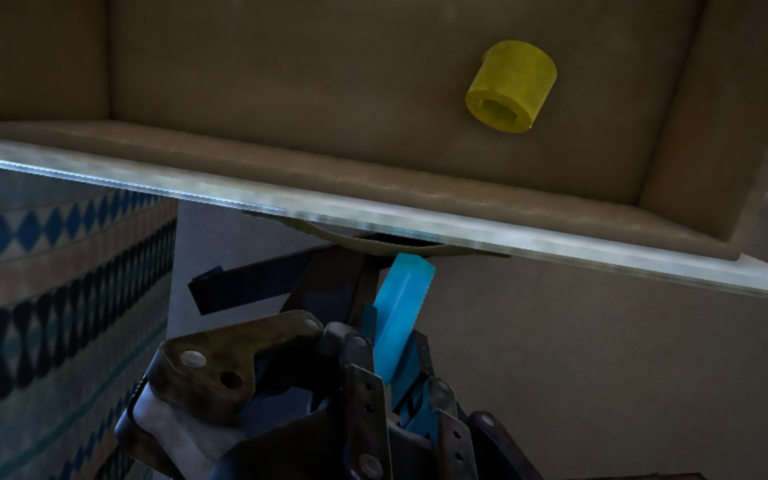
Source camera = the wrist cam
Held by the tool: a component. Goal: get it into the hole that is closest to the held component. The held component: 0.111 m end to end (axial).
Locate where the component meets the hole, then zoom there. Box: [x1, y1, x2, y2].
[210, 30, 660, 480]
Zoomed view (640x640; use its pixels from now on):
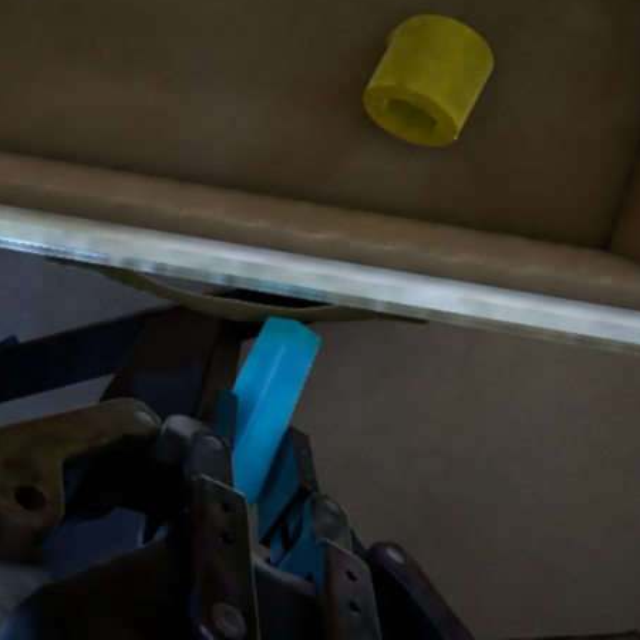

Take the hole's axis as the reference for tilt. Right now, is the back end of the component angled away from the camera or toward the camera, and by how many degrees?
Toward the camera, 21 degrees

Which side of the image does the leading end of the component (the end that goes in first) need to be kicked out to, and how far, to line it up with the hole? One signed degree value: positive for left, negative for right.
-4°

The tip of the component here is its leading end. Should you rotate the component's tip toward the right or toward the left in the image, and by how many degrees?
Toward the right, 4°

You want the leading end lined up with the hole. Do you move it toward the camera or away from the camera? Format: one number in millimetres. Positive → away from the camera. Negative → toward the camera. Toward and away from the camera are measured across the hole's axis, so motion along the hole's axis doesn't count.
2.5
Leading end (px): x=293, y=331
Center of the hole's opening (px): x=408, y=117
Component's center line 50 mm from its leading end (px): x=237, y=462
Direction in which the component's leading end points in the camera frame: [0.39, -0.80, 0.46]
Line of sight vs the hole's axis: 63 deg

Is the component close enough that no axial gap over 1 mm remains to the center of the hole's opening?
No
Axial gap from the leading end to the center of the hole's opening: 91.3 mm
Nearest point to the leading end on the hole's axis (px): x=293, y=332
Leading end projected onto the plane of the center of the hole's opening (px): x=409, y=114
